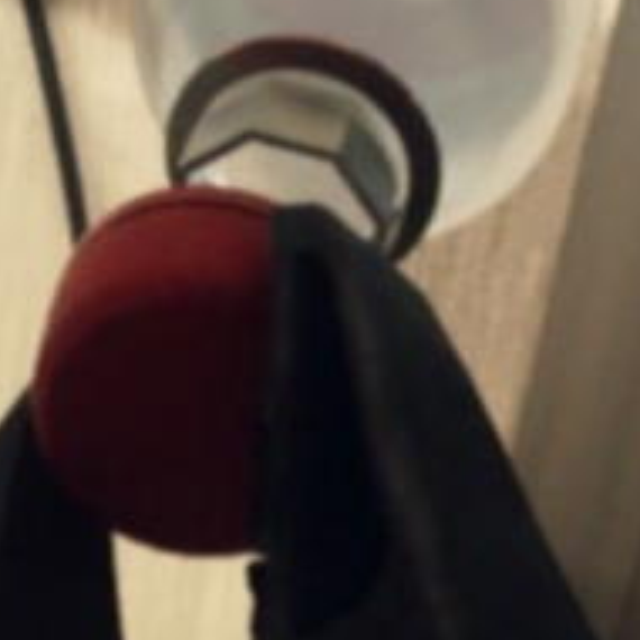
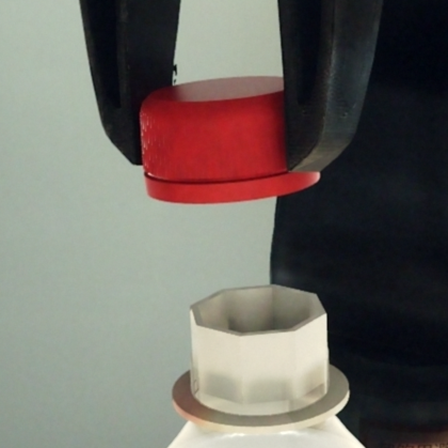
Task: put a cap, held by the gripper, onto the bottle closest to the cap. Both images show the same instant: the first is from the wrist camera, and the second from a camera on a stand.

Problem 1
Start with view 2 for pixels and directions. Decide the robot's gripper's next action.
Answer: Tilt the cap's rear end 3° to the right and 6° nearer to the camera, pivoting on its leading end. Shift the cap 3 mm to the right and 2 mm further from the camera. Then push it straight on.

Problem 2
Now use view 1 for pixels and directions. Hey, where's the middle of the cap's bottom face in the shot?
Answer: (211, 326)

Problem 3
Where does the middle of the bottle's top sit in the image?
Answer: (273, 233)

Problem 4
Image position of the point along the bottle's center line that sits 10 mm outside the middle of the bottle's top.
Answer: (255, 281)

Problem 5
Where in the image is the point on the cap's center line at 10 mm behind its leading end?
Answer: (199, 385)

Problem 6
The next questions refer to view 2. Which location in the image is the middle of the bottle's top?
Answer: (257, 309)

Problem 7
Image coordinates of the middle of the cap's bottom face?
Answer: (233, 183)

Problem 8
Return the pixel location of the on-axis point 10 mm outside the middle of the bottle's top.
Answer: (255, 258)

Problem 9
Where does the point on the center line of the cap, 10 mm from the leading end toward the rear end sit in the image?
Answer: (227, 127)

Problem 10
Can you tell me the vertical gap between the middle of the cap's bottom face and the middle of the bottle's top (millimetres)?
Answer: 25

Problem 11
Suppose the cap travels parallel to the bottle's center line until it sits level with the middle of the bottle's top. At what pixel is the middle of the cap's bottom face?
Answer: (238, 314)

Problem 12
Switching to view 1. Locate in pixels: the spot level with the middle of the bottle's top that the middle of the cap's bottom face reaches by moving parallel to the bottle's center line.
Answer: (262, 200)
